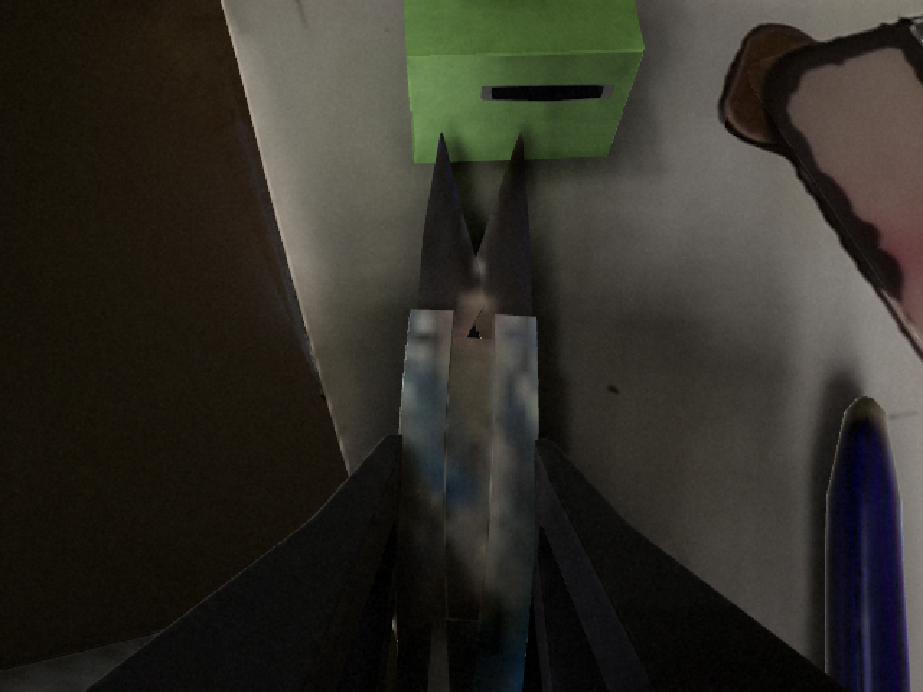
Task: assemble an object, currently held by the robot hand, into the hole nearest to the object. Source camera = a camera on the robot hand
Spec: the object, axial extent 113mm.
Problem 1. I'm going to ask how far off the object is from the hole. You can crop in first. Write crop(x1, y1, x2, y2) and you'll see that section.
crop(210, 0, 730, 520)
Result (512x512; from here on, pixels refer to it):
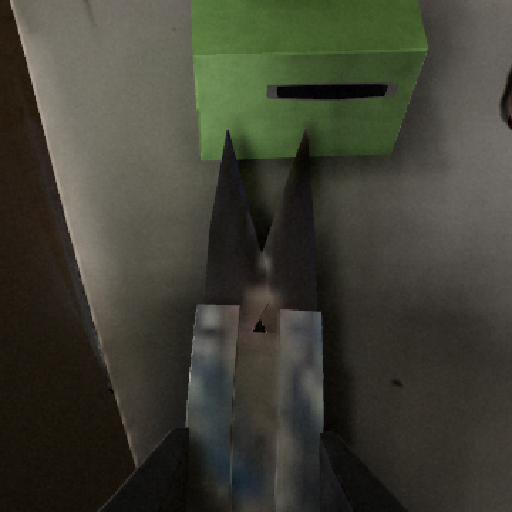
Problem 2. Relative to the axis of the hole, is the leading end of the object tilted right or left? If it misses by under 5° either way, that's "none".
Right
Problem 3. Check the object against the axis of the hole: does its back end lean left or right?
Left
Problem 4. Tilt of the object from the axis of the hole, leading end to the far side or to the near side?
Near side
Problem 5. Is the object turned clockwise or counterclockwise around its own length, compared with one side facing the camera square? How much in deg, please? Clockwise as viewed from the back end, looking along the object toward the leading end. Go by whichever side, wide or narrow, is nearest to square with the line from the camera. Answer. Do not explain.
1° clockwise
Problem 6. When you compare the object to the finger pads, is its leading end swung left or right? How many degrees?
1° right
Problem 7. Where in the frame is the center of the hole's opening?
(331, 92)
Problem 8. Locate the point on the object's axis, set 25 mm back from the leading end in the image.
(263, 238)
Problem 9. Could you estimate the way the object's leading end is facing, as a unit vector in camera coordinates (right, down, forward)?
[0.04, -0.96, 0.28]
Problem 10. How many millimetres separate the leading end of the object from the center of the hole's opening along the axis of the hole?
9 mm
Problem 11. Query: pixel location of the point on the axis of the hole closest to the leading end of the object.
(336, 125)
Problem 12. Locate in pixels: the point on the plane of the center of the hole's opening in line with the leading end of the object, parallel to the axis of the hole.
(264, 96)
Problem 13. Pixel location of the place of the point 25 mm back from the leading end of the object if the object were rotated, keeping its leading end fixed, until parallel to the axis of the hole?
(276, 231)
